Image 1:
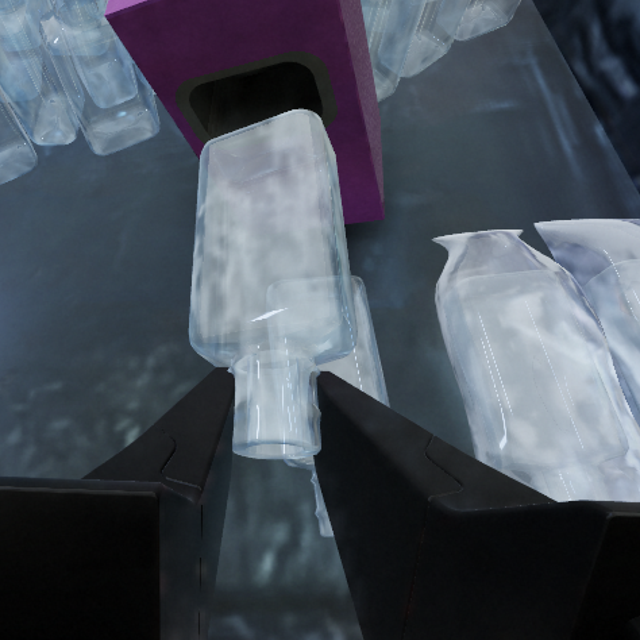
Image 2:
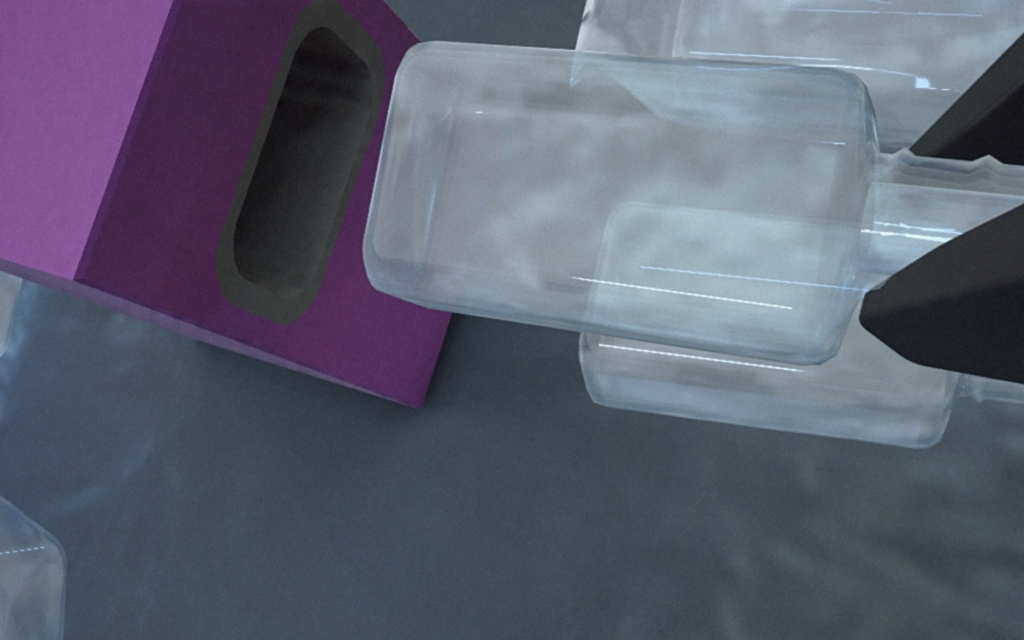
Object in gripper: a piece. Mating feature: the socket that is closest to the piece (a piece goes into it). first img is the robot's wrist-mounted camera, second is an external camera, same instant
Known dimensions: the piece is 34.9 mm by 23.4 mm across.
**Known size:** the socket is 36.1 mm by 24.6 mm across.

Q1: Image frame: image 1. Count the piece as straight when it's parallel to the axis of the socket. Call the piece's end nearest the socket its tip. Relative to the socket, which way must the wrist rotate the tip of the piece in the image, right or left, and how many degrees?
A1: Right, 4 degrees
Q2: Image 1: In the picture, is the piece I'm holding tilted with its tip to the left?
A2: Yes
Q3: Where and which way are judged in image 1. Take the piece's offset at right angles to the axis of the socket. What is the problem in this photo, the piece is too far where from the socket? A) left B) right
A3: B
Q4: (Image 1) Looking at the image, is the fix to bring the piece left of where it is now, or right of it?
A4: The fix is to bring it left.
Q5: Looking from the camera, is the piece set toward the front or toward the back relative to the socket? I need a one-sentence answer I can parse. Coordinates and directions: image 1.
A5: It is set toward the back.
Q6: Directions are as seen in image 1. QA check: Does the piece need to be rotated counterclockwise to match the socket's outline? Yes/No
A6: No
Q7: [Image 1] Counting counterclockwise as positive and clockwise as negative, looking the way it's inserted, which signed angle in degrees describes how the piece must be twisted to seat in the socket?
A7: -4°
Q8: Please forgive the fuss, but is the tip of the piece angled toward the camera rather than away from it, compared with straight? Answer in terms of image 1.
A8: No
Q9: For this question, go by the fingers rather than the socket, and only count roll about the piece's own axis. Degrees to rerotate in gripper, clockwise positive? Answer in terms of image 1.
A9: +27°
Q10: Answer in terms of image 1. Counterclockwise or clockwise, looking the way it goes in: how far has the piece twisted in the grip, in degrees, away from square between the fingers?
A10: counterclockwise, 27 degrees
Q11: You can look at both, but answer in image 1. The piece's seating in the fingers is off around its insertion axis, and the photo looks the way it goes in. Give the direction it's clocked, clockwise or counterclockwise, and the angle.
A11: counterclockwise, 27°
